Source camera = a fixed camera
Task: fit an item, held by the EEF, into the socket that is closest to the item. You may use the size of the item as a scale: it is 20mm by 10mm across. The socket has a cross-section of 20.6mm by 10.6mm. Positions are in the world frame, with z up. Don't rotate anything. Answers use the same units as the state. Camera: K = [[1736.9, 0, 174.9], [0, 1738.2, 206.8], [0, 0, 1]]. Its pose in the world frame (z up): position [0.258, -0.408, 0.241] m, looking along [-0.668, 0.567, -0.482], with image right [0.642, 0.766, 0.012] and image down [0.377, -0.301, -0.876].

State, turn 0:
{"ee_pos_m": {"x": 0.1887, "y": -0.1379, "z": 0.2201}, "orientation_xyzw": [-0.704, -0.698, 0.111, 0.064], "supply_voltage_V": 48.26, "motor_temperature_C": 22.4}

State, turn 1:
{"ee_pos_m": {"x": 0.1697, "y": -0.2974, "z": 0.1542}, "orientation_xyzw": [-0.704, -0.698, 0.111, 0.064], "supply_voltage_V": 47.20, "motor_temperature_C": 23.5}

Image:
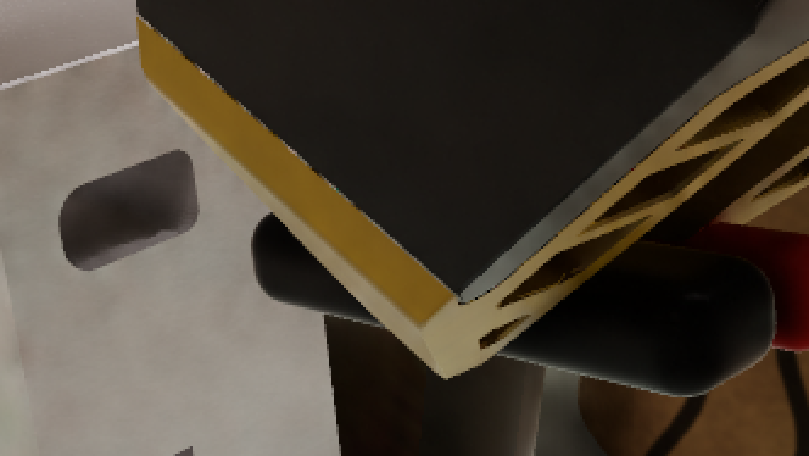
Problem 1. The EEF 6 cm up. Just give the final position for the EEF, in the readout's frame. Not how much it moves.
{"x": 0.1697, "y": -0.2974, "z": 0.2142}
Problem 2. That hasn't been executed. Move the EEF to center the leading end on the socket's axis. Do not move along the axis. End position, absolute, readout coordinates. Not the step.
{"x": 0.1704, "y": -0.2973, "z": 0.1511}
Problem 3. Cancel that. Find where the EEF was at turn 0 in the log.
{"x": 0.1887, "y": -0.1379, "z": 0.2201}
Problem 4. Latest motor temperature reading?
23.5 C
